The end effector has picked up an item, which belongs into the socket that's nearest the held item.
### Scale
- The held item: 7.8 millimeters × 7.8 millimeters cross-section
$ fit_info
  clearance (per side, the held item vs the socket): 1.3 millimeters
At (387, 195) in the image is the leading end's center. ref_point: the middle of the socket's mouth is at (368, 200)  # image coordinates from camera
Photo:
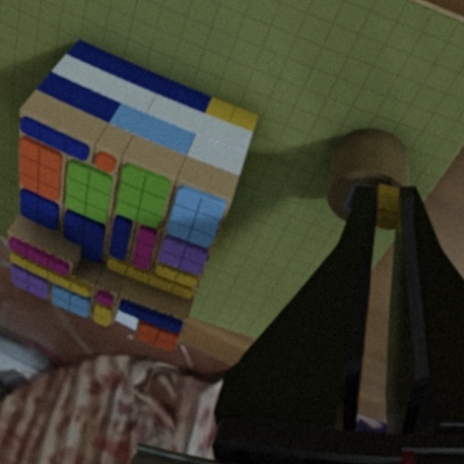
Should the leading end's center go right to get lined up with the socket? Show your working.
Leading end at (387, 195), socket at (368, 200)
Gap along the axis ≈ 2.2 mm
Pushed straight in, it lands at (387, 190)
Its miss has a component of 19.3 px right
Scale that way ≈ 3.34 px/mm
Offset = 19.3 / 3.34 = 5.8 mm
Final answer: no
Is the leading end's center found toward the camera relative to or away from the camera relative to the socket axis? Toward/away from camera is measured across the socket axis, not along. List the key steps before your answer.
Leading end at (387, 195), socket at (368, 200)
Gap along the axis ≈ 2.2 mm
Pushed straight in, it lands at (387, 190)
Its miss has a component of 10.5 px toward the camera
Scale that way ≈ 2.3 px/mm
Offset = 10.5 / 2.3 = 4.6 mm
Final answer: toward
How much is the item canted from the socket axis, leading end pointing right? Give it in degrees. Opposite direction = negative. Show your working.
Leading end at (387, 195)
10 mm back along its center line: (386, 220)
If it were straight, that would be at (387, 220)
The difference has a component of 0.3 px left
At about 3.56 px/mm, that's 0.3 / 3.56 = 0.1 mm
Its tail end leans asin(0.1 / 10) = 1° that way, so its leading end points right
Final answer: 1
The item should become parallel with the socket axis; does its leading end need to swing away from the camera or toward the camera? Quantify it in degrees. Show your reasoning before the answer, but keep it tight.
If it were straight, the item would be seen about 45° from end-on
It's seen about 45° from end-on
Its tail end leans 45 - 45 = 0°
Final answer: 0°
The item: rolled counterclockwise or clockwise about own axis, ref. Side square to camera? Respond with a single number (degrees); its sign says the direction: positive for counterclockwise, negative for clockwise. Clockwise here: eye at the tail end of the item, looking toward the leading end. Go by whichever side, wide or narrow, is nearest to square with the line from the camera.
-19
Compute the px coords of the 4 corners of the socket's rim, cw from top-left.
(355, 185), (389, 192), (379, 214), (347, 207)
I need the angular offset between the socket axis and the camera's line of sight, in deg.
46°
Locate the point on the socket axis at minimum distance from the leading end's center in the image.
(367, 205)
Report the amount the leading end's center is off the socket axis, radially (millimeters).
7.4 mm
